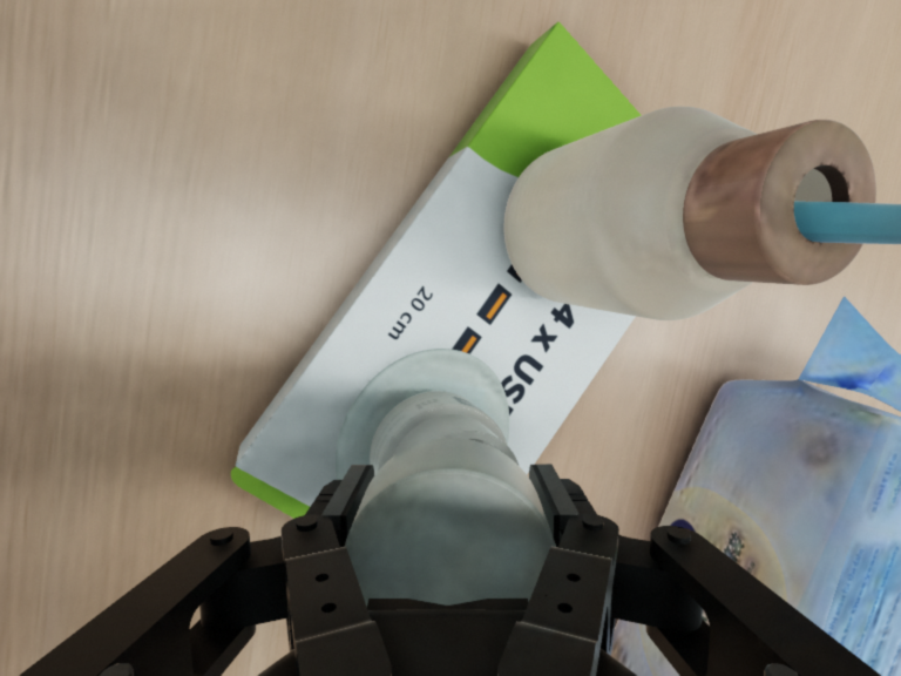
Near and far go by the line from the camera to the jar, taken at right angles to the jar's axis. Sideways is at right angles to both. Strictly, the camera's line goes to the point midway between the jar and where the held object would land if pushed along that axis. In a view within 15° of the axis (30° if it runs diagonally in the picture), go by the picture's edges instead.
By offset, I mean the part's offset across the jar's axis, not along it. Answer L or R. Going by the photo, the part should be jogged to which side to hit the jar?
R
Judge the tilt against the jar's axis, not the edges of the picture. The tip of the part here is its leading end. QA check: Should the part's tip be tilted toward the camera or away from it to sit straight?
The tip should be tilted 11° toward the camera.
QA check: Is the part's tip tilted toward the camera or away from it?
The tip is tilted 11° away from the camera.
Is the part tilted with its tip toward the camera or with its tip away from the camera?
It's tilted 11° with its tip away from the camera.
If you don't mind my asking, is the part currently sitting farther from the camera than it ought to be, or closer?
closer
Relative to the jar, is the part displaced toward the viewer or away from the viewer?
Toward the viewer
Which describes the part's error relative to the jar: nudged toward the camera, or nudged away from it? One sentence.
It's nudged toward the camera.
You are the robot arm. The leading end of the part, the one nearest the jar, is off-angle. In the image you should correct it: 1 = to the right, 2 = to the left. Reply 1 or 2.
2
